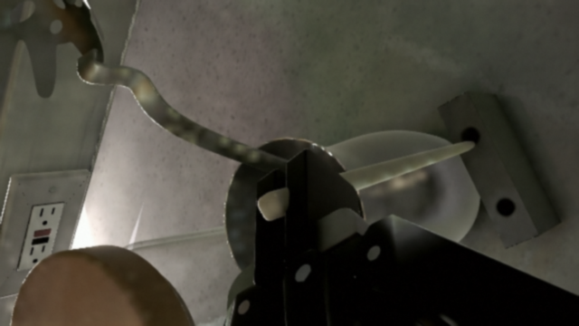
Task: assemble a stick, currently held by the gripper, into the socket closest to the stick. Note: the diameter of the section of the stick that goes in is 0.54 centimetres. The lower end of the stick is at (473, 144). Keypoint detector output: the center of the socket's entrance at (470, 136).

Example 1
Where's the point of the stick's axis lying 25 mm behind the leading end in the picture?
(462, 147)
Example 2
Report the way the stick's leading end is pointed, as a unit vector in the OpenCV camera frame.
[0.47, -0.09, 0.88]
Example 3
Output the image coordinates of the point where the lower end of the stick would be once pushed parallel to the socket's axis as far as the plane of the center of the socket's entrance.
(474, 144)
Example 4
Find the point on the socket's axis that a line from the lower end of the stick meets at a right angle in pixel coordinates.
(469, 136)
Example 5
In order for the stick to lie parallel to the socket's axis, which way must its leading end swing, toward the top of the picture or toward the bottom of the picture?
Down
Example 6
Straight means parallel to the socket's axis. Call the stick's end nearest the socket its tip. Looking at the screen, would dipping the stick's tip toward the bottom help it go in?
Yes
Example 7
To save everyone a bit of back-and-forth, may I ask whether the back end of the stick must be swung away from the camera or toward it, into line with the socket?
Away
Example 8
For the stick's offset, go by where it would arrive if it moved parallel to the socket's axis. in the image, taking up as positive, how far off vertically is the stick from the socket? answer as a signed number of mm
-4.4 mm
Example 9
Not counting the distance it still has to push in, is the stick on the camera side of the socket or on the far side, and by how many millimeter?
On the camera side, 1.9 mm.
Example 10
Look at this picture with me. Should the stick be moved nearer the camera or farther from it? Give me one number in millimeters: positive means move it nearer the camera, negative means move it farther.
-1.9 mm
